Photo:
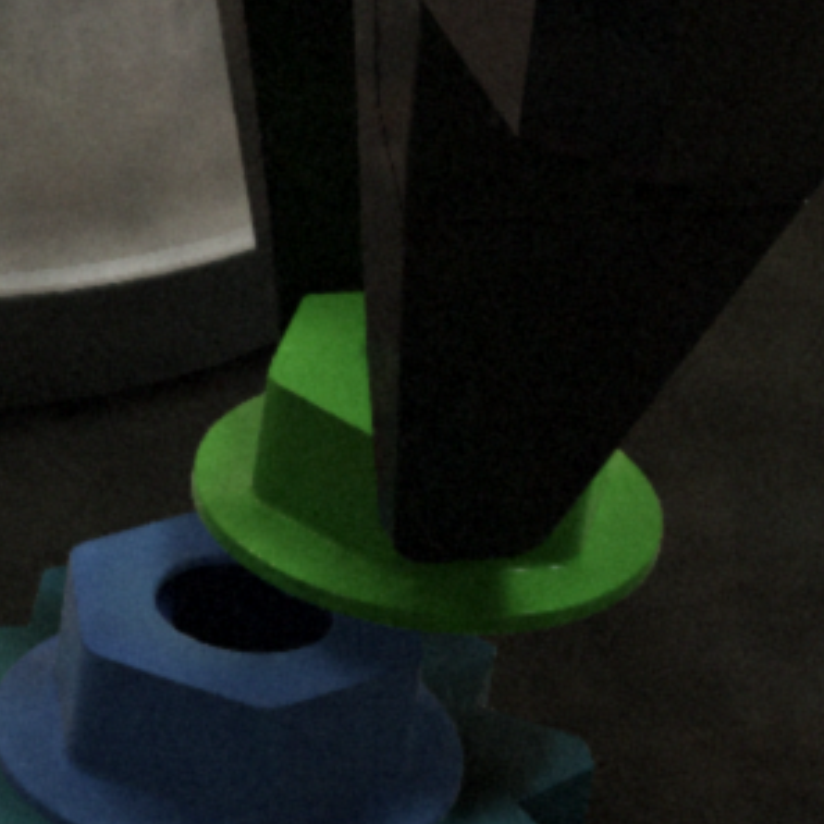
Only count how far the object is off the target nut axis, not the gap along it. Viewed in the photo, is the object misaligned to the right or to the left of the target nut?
Right

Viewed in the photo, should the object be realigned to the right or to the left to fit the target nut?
Left

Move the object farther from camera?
No

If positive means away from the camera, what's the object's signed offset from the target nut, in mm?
+11.2 mm

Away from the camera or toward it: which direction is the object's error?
Away from the camera.
